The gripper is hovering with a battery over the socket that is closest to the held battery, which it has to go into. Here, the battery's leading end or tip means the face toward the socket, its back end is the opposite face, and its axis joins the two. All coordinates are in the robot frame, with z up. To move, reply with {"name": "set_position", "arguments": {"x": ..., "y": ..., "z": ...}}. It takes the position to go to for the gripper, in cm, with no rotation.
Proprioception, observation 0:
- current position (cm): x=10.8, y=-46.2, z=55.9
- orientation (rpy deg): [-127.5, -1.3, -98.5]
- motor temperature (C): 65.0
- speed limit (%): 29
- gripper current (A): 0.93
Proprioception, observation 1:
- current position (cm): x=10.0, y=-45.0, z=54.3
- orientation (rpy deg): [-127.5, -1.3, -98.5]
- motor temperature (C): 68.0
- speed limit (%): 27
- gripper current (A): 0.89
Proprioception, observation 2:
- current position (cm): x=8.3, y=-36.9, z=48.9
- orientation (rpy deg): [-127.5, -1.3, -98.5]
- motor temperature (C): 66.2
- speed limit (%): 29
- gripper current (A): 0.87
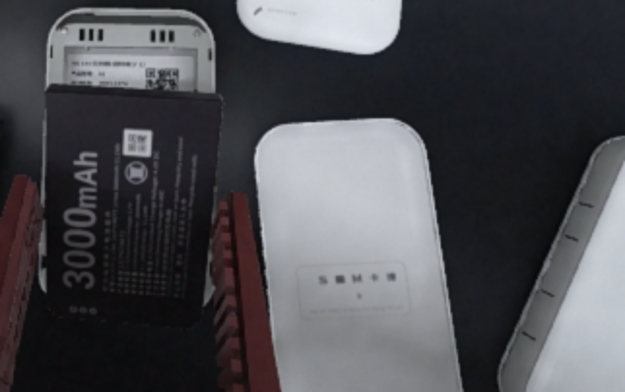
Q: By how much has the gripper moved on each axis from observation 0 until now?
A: x=-2.5, y=9.3, z=-7.0
